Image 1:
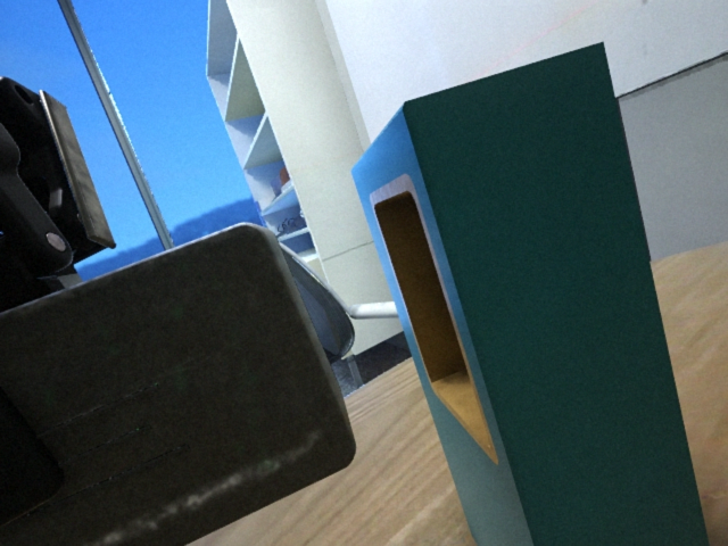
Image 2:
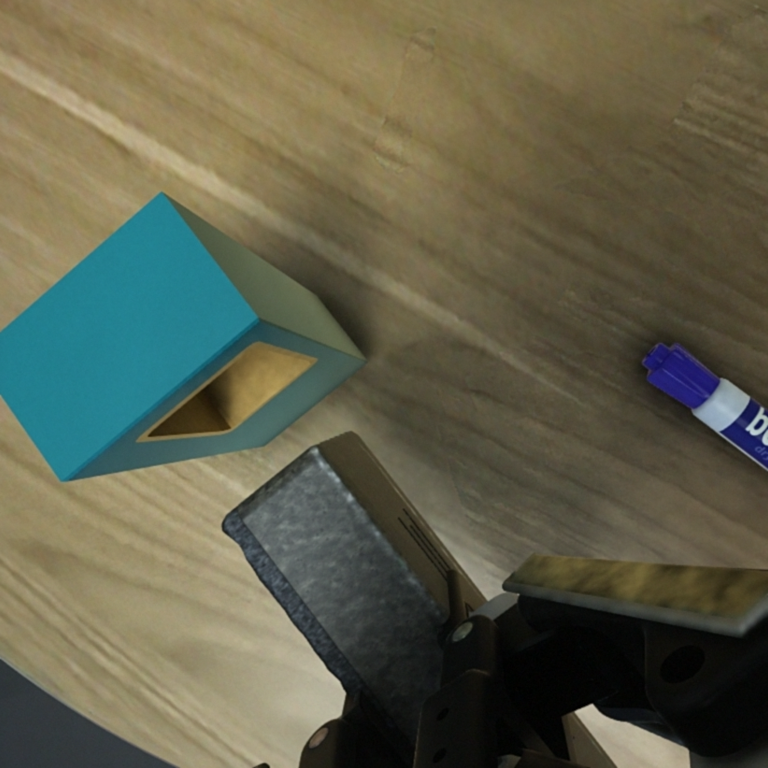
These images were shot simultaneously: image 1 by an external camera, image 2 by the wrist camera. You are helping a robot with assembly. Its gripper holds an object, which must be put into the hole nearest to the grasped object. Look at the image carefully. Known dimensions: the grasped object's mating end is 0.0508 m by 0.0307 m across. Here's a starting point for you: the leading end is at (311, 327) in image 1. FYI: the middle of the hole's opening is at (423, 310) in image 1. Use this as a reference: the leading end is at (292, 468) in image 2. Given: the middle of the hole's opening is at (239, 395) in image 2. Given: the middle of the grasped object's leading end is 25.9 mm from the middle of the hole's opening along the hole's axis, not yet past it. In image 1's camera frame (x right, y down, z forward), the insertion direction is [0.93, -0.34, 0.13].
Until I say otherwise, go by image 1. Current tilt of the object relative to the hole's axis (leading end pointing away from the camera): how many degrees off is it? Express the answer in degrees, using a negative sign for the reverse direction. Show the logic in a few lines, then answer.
Leading end at (311, 327)
50 mm back along its center line: (83, 423)
If it were straight, that would be at (79, 415)
The difference has a component of 1.8 px further from the camera
At about 3.55 px/mm, that's 1.8 / 3.55 = 0.5 mm
Its back end leans asin(0.5 / 50) = 1° that way, so its leading end points nearer to the camera
So: -1
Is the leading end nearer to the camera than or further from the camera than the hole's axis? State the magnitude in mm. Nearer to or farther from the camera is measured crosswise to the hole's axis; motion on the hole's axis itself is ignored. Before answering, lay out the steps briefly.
Image 1: leading end at (311, 327), hole at (423, 310)
Image 2: leading end at (292, 468), hole at (239, 395)
Let g be the gap along the axis, d the offset away from image 1's camera, and s the offset downward in image 1
s ≈ -5.6 mm
In image 1 it looks 24.3 mm out along the axis: 0.97 g + 0.25 d + 0.01 s = 24.3
In image 2 it looks -0.4 mm across the axis (right is positive): -0.85 d + 0.53 s = -0.4
Solving: g = 25.9 mm, d = -3.0 mm
So: Nearer, 3.0 mm
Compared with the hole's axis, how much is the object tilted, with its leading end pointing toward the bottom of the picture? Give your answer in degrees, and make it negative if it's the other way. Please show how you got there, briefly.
Leading end at (311, 327)
50 mm back along its center line: (83, 423)
If it were straight, that would be at (79, 415)
The difference has a component of 9.8 px toward the bottom of the picture
At about 4.93 px/mm, that's 9.8 / 4.93 = 2.0 mm
Its back end leans asin(2.0 / 50) = 2° that way, so its leading end points toward the top of the picture
So: -2
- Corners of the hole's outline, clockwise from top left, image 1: (372, 204), (411, 188), (492, 452), (431, 383)
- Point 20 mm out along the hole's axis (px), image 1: (344, 341)
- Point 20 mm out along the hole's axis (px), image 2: (282, 452)
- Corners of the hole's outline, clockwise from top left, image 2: (142, 438), (253, 346), (313, 362), (229, 430)
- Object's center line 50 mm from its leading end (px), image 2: (410, 621)
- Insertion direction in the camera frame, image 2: [-0.61, -0.78, 0.12]
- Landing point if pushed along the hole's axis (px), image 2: (235, 391)
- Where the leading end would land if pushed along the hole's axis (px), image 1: (417, 286)
